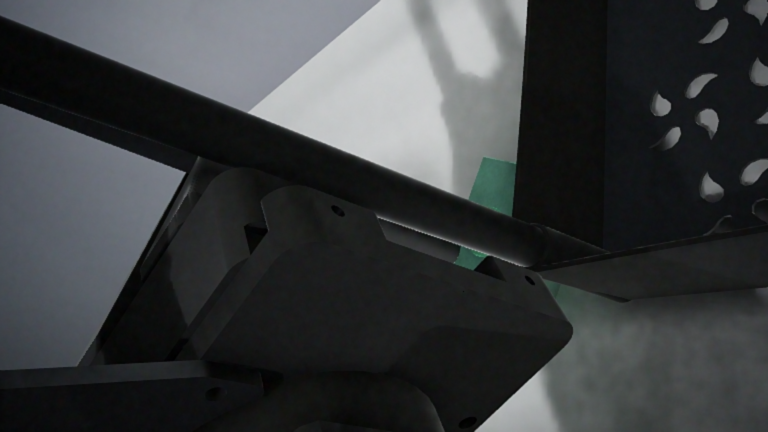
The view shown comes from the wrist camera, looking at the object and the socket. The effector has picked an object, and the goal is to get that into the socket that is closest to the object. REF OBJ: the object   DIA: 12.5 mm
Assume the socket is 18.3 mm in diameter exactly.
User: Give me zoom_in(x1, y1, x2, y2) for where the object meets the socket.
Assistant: zoom_in(320, 120, 540, 340)
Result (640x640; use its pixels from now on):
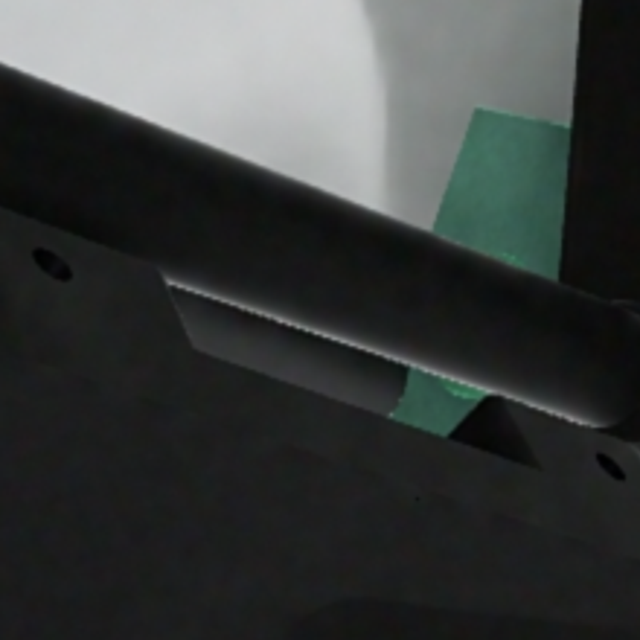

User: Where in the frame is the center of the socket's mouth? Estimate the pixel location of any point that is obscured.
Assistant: (482, 325)

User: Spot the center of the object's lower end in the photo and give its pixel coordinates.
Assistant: (375, 381)

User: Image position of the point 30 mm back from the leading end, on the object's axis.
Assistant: (180, 305)

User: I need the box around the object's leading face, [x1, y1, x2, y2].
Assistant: [339, 331, 412, 432]

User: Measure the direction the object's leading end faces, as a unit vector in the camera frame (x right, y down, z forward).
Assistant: [0.78, 0.31, 0.55]

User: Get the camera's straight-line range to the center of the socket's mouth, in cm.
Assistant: 26.5 cm

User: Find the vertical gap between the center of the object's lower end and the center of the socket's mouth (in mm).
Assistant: 13.4 mm

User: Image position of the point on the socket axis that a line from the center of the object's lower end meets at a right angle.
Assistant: (405, 296)

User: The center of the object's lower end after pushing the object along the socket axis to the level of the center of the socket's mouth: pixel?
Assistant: (454, 407)

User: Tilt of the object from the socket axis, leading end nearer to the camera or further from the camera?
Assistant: Nearer

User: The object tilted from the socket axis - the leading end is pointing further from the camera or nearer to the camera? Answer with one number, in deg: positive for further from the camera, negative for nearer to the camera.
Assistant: -2

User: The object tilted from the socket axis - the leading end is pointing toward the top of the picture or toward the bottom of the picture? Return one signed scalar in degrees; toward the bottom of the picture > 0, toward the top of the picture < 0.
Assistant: 2

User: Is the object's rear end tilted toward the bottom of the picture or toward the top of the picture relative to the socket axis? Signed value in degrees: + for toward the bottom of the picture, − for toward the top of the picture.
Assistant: -2
